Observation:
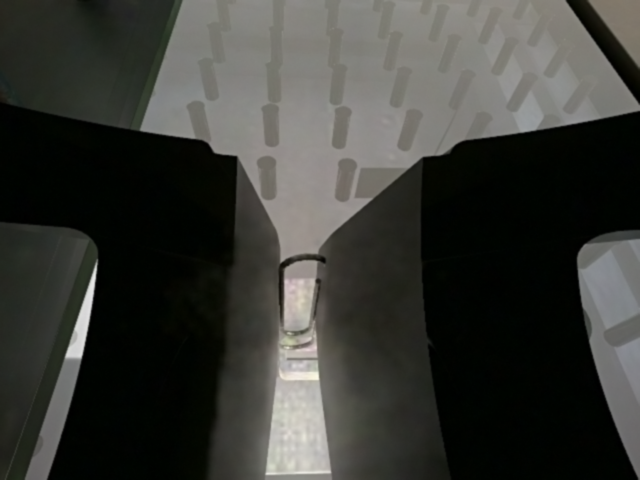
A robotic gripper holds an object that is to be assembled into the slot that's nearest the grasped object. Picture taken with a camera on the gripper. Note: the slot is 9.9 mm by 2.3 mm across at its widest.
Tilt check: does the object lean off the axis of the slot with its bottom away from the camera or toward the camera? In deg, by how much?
0°
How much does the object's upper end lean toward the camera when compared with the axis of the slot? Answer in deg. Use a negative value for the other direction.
0
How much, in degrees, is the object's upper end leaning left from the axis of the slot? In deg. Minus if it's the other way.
-1
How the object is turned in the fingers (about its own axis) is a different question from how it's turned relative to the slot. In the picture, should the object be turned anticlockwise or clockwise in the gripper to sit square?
clockwise
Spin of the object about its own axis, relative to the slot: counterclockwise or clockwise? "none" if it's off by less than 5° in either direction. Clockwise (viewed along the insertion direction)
Counterclockwise
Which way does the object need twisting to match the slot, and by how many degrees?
Clockwise, 6°
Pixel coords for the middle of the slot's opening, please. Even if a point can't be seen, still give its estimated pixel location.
[311, 353]
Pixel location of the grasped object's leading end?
[295, 348]
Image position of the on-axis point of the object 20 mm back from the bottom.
[298, 306]
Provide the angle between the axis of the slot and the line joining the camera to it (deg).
17°
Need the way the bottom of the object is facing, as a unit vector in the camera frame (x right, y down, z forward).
[-0.08, 0.55, 0.83]
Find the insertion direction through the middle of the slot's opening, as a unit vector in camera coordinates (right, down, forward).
[-0.06, 0.54, 0.84]
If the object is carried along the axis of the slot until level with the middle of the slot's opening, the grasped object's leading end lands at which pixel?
[294, 351]
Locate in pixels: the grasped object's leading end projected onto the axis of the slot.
[311, 350]
